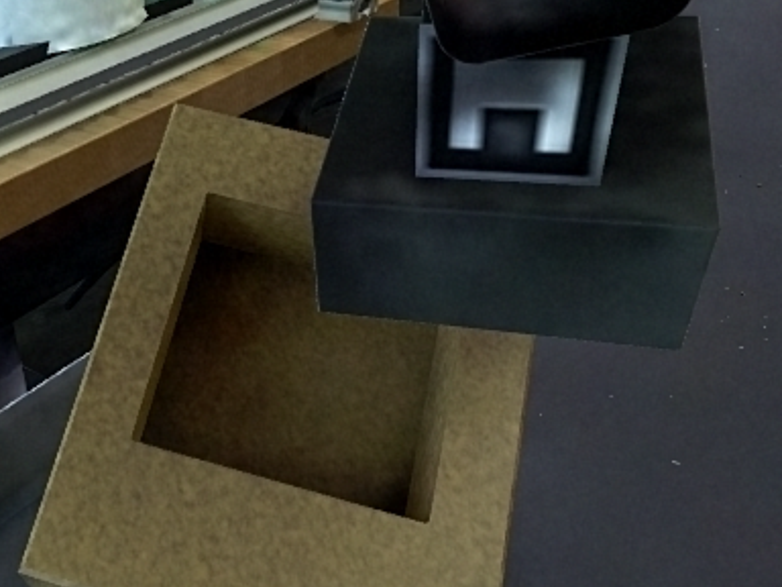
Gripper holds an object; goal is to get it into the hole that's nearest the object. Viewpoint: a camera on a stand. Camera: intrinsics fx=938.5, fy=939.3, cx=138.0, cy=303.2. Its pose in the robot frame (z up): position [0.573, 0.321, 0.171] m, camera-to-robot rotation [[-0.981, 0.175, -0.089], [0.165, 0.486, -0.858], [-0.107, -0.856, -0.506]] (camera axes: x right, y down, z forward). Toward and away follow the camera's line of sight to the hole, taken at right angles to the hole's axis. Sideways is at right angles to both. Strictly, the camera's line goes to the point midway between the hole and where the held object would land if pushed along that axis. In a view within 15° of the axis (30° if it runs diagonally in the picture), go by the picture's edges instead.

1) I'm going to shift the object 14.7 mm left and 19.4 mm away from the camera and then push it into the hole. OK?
Not yet. That move goes the wrong way. Swing the object's back end 20 degrees right and 12 degrees towards the camera, pivoting on its leading end. Shift the object 14.7 mm left and 19.4 mm towards the camera. Then slide it straight in.
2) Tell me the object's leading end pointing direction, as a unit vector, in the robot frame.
[-0.12, -0.23, -0.97]
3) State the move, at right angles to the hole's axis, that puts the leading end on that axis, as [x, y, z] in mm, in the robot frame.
[24.0, 2.9, -2.6]
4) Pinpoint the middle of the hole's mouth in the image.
[309, 345]
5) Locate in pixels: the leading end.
[501, 220]
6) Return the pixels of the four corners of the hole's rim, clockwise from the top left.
[205, 191], [473, 257], [429, 524], [130, 440]
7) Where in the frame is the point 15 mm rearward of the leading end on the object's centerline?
[511, 129]
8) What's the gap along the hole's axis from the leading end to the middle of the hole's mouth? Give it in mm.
24.3 mm
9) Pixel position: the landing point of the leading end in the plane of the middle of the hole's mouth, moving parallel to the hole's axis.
[448, 295]
